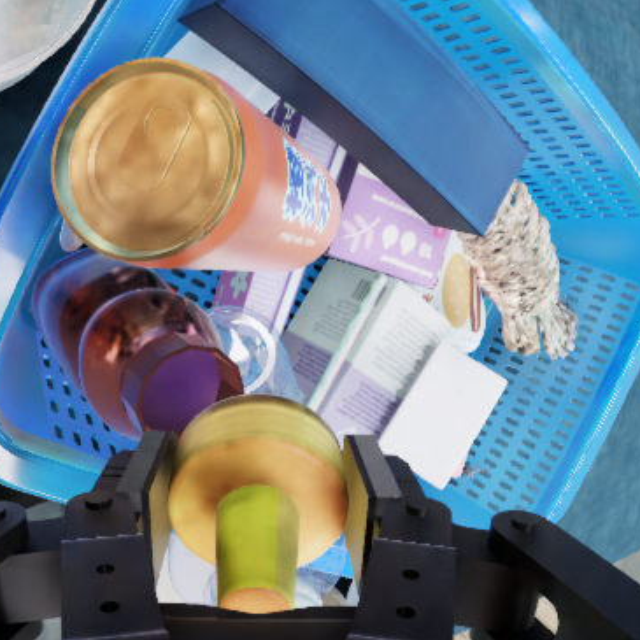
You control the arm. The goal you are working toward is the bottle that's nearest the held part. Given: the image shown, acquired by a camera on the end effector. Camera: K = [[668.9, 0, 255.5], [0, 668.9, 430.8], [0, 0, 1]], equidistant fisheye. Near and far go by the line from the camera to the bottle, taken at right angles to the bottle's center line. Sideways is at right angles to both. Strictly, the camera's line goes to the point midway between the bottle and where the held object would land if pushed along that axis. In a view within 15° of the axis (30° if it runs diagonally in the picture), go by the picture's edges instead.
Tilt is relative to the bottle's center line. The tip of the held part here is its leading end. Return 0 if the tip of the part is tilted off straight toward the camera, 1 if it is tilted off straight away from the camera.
1

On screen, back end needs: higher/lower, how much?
Higher, 27°

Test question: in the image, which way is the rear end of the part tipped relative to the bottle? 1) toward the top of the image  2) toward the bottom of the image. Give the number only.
2

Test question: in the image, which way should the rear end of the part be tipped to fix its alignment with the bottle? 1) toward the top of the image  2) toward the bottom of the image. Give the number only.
1
